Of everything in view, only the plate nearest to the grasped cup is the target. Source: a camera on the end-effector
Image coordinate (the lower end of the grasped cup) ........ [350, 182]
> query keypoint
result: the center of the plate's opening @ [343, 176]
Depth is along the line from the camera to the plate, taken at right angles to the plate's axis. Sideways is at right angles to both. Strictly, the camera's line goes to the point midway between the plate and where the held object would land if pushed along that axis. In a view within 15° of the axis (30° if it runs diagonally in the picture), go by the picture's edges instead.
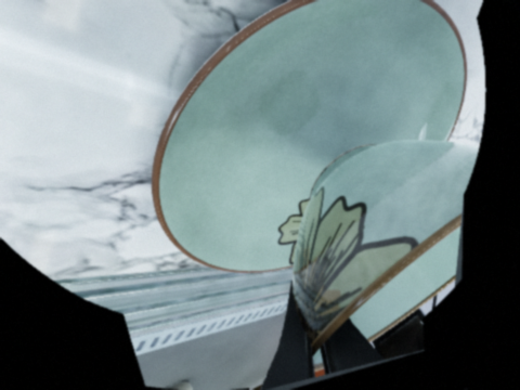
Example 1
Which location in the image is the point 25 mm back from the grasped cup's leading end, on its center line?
[377, 214]
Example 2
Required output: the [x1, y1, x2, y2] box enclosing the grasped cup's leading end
[308, 143, 388, 214]
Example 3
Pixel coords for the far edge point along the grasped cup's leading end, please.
[363, 199]
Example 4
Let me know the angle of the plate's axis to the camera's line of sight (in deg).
56
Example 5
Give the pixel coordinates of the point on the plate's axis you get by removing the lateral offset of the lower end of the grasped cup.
[358, 196]
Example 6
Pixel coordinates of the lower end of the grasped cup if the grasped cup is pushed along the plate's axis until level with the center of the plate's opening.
[333, 161]
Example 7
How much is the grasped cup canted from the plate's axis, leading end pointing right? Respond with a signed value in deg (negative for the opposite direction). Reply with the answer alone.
-1
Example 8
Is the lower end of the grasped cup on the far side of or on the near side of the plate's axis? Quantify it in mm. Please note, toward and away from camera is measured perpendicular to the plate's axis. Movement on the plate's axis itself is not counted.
19 mm to the near side
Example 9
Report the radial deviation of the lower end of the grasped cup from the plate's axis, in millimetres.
19
